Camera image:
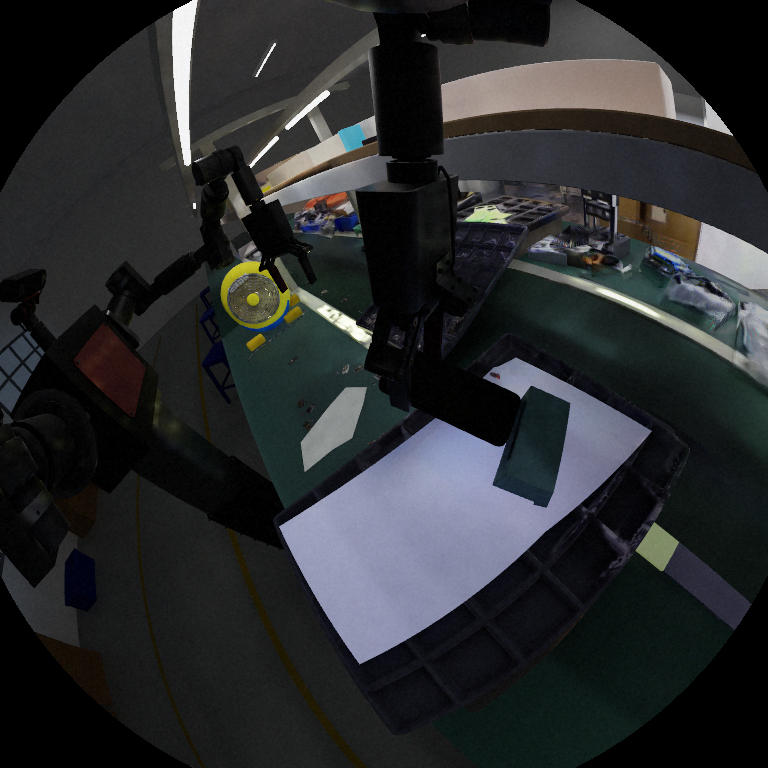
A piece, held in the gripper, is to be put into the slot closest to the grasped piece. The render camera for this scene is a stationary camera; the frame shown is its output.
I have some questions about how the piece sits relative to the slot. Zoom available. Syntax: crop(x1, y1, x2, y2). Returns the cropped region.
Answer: crop(370, 340, 580, 550)
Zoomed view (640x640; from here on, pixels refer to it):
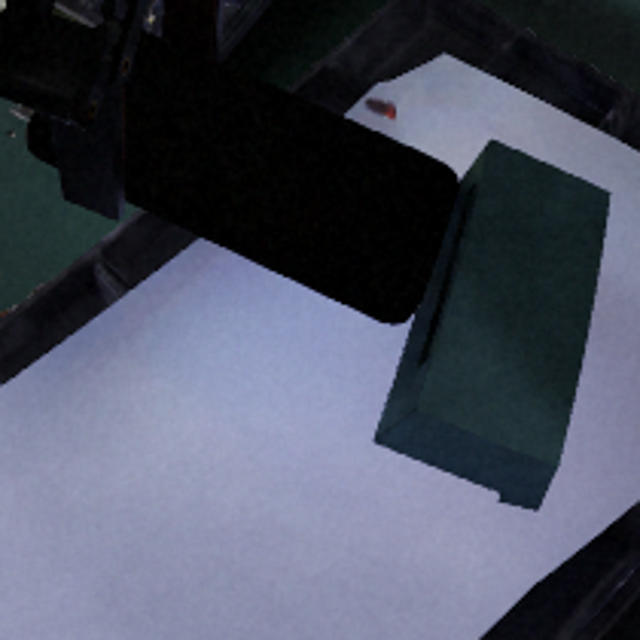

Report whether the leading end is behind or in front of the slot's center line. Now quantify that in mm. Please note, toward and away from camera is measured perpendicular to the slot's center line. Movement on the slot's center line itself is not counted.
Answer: Hard to tell from this view: probably between 5.0 mm behind and 26.0 mm behind. A closer look or another angle would help.

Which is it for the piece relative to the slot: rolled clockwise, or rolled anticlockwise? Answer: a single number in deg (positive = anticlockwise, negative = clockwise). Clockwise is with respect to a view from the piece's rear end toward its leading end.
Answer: 7

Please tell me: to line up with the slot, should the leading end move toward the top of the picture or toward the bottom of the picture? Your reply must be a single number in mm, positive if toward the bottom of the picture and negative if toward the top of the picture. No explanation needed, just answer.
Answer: 6.4

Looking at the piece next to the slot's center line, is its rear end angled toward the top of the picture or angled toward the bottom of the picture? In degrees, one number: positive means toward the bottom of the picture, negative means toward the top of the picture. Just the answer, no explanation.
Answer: -2

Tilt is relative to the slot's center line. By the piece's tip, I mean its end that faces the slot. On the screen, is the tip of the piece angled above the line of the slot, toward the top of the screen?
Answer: No

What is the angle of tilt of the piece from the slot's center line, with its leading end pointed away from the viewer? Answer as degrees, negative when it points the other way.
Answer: -4

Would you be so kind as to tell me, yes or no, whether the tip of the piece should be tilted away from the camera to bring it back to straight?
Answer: Yes

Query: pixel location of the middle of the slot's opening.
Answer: (449, 271)

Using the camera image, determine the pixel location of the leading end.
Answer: (439, 248)

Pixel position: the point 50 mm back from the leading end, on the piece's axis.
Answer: (317, 191)

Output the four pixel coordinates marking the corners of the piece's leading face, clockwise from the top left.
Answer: (463, 179), (419, 311), (410, 323), (455, 192)

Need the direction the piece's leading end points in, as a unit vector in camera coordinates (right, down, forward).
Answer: [0.86, 0.40, -0.32]

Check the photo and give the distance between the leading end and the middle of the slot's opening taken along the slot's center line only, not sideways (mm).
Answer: 4.2 mm

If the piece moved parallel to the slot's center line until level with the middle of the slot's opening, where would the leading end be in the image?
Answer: (449, 252)

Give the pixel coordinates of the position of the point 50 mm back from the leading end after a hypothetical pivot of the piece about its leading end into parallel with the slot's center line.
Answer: (315, 195)
